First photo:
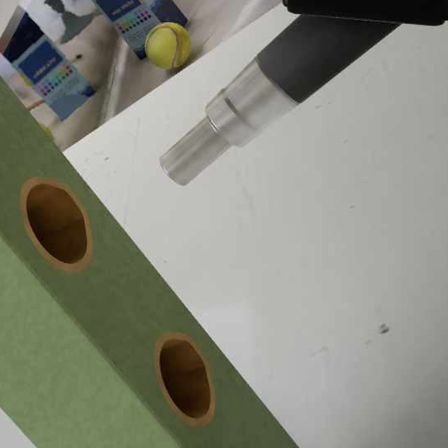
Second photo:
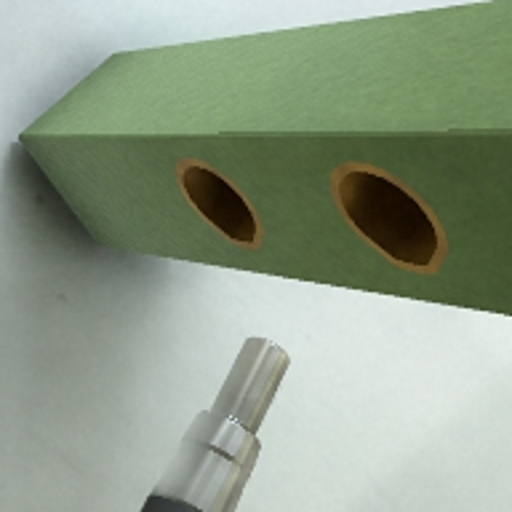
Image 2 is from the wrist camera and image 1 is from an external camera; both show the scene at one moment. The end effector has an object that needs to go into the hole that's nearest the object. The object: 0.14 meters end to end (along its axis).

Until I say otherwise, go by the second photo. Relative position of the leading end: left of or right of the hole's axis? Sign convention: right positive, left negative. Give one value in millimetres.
-0.5
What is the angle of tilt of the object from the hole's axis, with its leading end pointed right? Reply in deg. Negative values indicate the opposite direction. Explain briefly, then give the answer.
Leading end at [268, 349]
10 mm back along its center line: [233, 421]
If it were straight, that would be at [215, 409]
The difference has a component of 20.9 px right
At about 8.55 px/mm, that's 20.9 / 8.55 = 2.4 mm
Its tail end leans asin(2.4 / 10) = 14° that way, so its leading end points left
So: -14
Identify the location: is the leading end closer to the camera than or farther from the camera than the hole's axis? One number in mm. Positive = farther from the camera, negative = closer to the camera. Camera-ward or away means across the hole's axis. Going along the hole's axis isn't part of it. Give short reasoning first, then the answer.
The second photo: leading end at [268, 349], hole at [388, 219]
The first photo: leading end at [171, 172], hole at [58, 221]
Let g be the gap along the axis, d the offset away from the second photo's camera, and s the offset to the right in the second photo
s ≈ -0.5 mm
In the second photo it looks 21.5 mm out along the axis: 0.87 g + 0.49 d = 21.5
In the first photo it looks 1.7 mm across the axis (down is positive): 0.62 d - 0.79 s = 1.7
Solving: g = 23.5 mm, d = 2.1 mm
So: 2.1
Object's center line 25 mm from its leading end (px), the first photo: [293, 66]
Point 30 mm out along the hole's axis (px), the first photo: [196, 146]
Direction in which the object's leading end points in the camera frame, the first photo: [-0.65, 0.61, 0.46]
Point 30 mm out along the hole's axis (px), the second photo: [241, 387]
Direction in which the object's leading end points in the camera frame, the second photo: [0.43, -0.77, 0.48]
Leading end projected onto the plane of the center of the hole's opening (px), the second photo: [380, 222]
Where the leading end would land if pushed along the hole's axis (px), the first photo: [66, 228]
